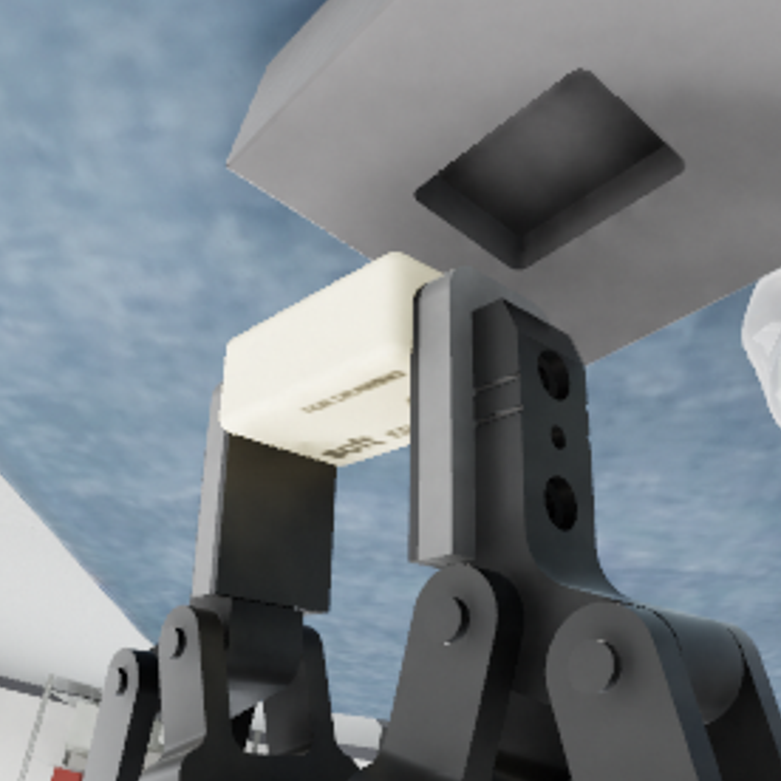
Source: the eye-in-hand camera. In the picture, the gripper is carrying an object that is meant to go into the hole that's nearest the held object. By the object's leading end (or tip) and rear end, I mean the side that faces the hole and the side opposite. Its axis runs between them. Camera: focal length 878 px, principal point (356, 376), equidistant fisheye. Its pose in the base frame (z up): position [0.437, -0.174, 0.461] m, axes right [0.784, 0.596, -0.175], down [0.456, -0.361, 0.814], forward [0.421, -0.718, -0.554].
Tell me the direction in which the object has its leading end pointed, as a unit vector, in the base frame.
[-0.22, 0.06, -0.97]
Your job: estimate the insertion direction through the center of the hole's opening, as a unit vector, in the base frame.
[0.00, 0.00, -1.00]
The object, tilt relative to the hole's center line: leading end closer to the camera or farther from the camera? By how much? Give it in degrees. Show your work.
If it were straight, the object would be seen about 53° from end-on
It's seen about 63° from end-on
Its rear end leans 63 - 53 = 10° farther from the camera, so its leading end points closer to the camera
Answer: closer, 10°
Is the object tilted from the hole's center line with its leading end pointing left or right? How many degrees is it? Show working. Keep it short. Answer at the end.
Leading end at (366, 324)
10 mm back along its center line: (364, 384)
If it were straight, that would be at (355, 377)
The difference has a component of 9.2 px right
At about 6.79 px/mm, that's 9.2 / 6.79 = 1.4 mm
Its rear end leans asin(1.4 / 10) = 8° that way, so its leading end points left
Answer: left, 8°
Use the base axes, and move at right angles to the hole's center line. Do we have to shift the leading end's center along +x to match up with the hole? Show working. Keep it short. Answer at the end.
Move right ≈ 25.6 mm, along [0.80, 0.61, 0.00]
Move farther from the camera ≈ -5.1 mm, along [0.61, -0.80, 0.00]
x: 25.6 × 0.8 + -5.1 × 0.61 = 17.4 mm
Answer: yes
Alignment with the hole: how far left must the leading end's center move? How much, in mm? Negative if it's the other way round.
-25.6
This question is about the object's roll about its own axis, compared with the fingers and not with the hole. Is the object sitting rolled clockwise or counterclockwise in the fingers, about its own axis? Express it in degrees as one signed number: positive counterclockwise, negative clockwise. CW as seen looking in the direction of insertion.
0
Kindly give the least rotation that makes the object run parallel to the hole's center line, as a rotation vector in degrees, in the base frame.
[-4, -13, 0]
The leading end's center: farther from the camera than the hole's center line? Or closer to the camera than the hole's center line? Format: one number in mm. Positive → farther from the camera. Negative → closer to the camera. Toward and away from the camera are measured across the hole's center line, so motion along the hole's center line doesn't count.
5.1
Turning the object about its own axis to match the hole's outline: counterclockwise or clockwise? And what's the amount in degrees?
counterclockwise, 5°
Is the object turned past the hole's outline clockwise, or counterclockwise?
clockwise
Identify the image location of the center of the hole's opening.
(546, 180)
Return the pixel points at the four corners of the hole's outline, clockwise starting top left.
(408, 195), (581, 64), (691, 167), (517, 273)
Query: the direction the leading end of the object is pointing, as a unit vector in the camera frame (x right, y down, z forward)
[0.04, -0.91, 0.40]
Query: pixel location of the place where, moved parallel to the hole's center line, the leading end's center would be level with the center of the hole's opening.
(397, 181)
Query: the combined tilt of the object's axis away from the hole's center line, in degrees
13°
